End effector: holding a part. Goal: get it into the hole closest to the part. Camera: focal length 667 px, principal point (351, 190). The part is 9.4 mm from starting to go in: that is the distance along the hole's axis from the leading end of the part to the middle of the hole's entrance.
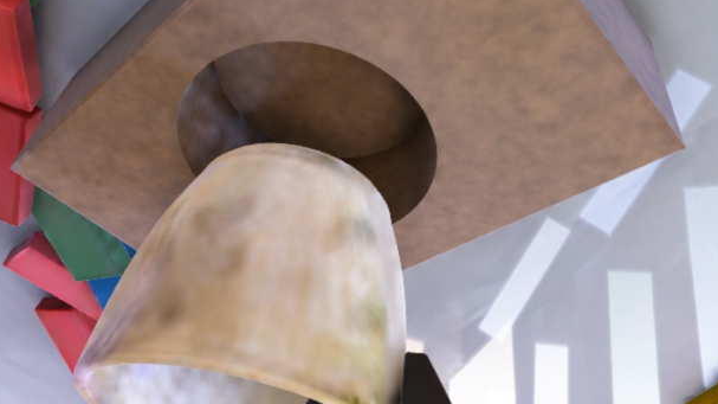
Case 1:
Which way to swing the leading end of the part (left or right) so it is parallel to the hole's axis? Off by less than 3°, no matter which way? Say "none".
none
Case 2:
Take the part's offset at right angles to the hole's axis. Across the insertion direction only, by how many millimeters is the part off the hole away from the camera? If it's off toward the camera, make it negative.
+3 mm
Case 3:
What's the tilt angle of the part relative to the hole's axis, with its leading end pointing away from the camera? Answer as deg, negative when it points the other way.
-9
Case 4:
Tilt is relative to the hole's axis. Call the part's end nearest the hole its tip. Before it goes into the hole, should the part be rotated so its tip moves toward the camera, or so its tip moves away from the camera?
It should be rotated so its tip moves away from the camera.
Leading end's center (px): (299, 193)
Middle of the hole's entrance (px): (305, 153)
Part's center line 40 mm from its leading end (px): (250, 370)
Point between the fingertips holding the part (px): (392, 361)
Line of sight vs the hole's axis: 44°
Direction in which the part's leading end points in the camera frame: [0.18, -0.80, 0.57]
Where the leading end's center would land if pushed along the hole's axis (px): (306, 164)
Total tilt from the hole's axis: 9°
